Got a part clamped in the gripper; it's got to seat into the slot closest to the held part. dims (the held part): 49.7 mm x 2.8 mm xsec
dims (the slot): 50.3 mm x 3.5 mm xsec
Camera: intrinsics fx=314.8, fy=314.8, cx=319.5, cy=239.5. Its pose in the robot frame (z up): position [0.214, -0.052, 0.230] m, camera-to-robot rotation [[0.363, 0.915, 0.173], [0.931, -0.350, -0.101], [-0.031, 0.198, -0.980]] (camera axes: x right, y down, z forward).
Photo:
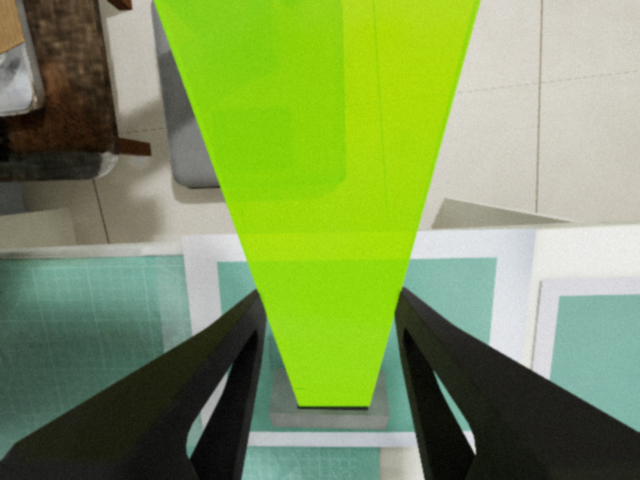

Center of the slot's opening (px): [332, 407]
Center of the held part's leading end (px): [334, 404]
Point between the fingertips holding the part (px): [329, 300]
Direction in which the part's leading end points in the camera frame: [0.05, 0.66, 0.75]
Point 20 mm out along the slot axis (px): [332, 395]
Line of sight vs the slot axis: 20°
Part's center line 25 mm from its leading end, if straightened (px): [334, 389]
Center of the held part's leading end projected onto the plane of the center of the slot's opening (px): [334, 406]
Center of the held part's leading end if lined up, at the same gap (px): [332, 405]
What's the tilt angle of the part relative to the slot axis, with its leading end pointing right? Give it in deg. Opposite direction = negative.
1
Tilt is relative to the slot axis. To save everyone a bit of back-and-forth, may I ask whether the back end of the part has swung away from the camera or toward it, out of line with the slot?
Toward
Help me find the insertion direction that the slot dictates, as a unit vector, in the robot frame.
[0.81, -0.30, -0.51]
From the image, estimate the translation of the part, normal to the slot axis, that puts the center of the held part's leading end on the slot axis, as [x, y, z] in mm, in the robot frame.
[-0.1, -1.1, 0.5]
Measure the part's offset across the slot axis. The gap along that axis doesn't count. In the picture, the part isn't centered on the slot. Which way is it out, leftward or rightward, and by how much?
Rightward, 1.1 mm
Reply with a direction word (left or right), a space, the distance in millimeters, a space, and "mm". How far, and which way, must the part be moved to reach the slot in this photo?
left 1.1 mm
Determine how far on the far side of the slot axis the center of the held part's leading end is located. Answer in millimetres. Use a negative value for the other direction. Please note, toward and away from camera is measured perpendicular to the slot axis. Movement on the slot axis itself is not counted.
0.6
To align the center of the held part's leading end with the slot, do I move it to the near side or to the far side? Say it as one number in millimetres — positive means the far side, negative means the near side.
-0.6
